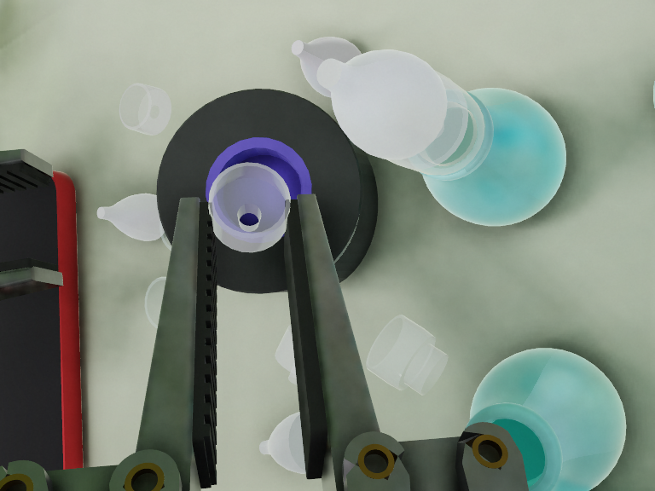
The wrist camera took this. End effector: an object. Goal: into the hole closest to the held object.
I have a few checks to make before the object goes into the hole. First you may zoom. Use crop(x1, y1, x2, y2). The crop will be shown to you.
crop(200, 80, 500, 380)
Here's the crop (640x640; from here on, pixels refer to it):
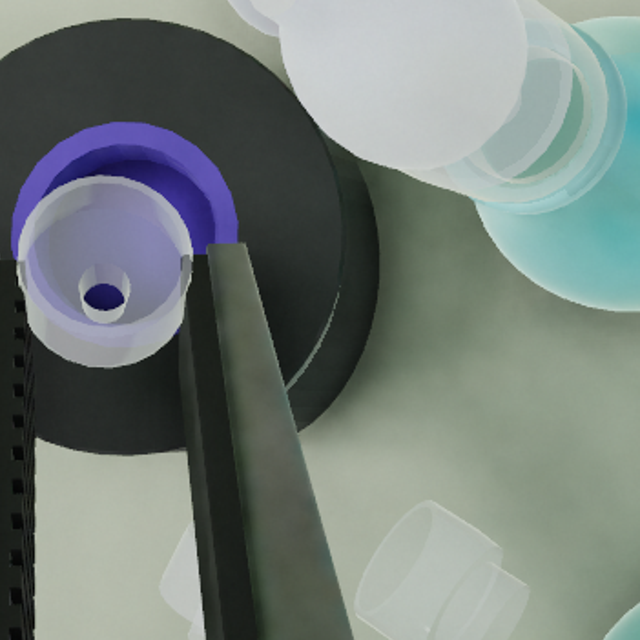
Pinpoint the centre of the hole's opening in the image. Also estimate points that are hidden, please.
(124, 234)
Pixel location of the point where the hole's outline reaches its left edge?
(33, 234)
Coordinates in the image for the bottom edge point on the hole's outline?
(123, 325)
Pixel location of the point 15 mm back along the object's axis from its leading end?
(105, 260)
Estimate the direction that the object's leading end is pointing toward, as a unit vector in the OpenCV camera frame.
[-0.13, 0.29, 0.95]
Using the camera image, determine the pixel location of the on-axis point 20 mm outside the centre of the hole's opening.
(100, 209)
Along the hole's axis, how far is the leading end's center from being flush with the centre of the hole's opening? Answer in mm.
Unclear from nearly end-on: probably 3 to 21 mm. A side view would help.
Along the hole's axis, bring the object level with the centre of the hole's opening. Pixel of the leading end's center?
(121, 314)
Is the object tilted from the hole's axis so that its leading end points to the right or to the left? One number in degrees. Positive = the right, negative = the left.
-9
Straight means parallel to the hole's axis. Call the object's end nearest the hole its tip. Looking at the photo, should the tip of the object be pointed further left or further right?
It should be pointed further right.
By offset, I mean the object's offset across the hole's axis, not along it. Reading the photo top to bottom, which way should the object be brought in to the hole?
Toward the top
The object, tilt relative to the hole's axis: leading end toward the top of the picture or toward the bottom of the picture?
down
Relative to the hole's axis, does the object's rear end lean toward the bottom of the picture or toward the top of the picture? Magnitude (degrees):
up, 13°
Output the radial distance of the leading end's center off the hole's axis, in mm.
11 mm
